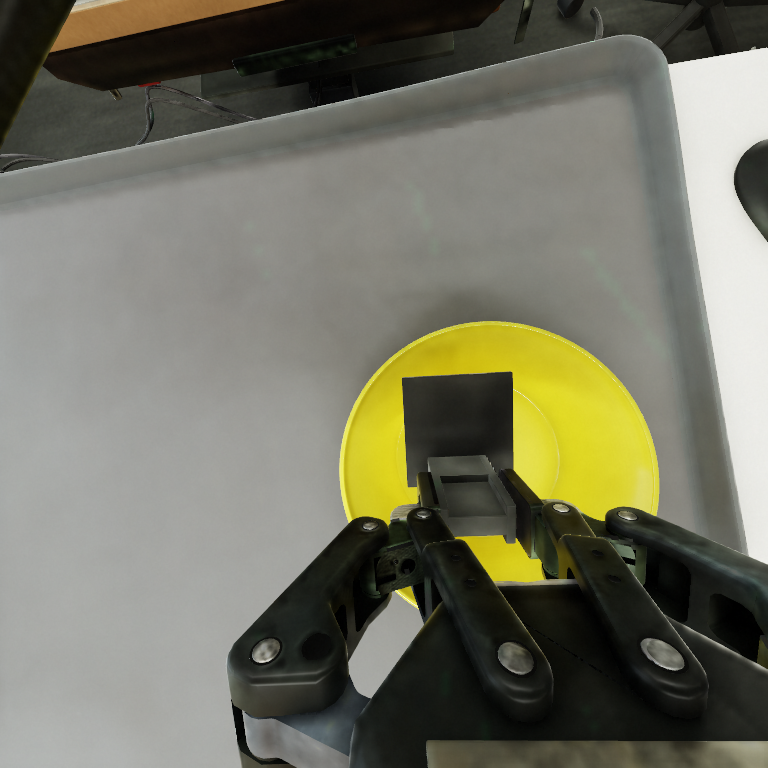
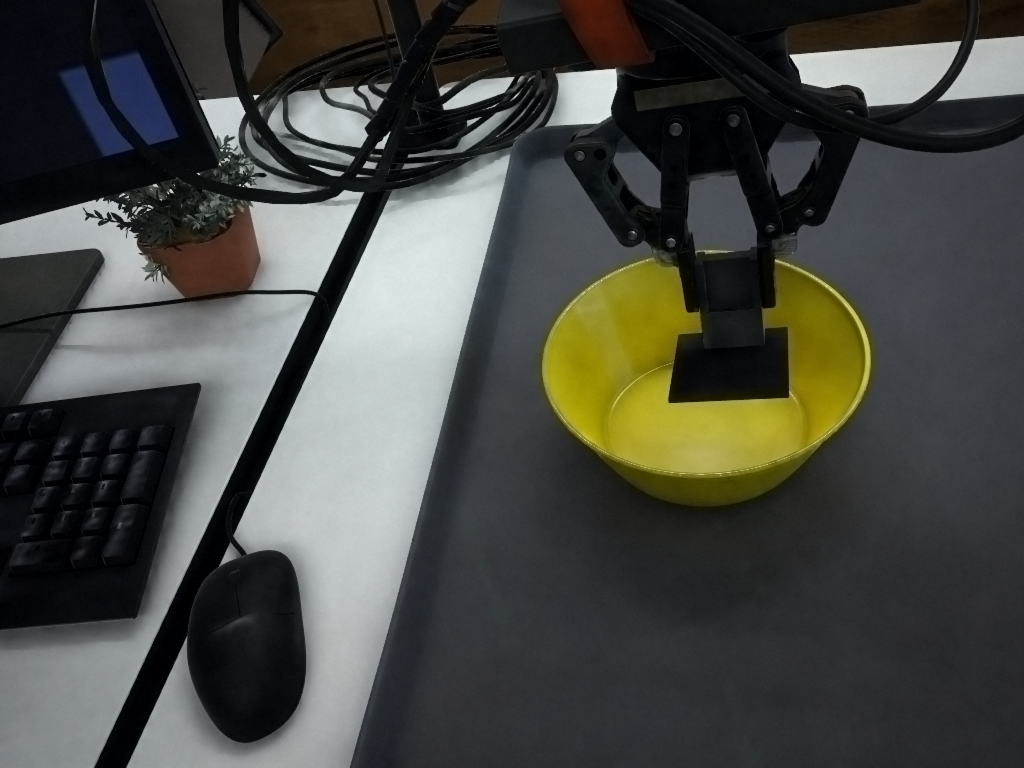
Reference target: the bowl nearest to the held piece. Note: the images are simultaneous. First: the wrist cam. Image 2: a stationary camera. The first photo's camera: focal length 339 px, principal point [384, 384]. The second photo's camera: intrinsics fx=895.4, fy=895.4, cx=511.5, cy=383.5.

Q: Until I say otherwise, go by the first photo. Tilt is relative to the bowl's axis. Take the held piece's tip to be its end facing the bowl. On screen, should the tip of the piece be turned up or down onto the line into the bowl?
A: down
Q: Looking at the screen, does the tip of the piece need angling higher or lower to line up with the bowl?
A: Lower
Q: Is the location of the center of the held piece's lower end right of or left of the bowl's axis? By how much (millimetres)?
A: 18.6 mm left
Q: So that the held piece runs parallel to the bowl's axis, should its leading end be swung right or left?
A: Right
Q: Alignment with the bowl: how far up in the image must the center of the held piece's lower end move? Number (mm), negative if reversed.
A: -26.8
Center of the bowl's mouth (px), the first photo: [489, 474]
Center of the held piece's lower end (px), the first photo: [457, 428]
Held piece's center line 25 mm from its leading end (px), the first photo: [466, 446]
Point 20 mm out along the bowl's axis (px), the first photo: [495, 482]
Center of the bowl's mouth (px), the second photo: [699, 349]
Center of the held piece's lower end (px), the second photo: [730, 370]
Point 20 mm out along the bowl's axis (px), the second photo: [698, 323]
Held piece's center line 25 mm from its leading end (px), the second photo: [726, 327]
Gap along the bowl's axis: 11.8 mm
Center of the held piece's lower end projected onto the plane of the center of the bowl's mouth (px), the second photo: [730, 386]
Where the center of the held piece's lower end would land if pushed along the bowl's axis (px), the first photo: [455, 426]
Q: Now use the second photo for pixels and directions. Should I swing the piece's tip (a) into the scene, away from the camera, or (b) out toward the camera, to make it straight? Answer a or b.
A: a
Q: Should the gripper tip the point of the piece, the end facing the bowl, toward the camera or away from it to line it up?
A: Away from it
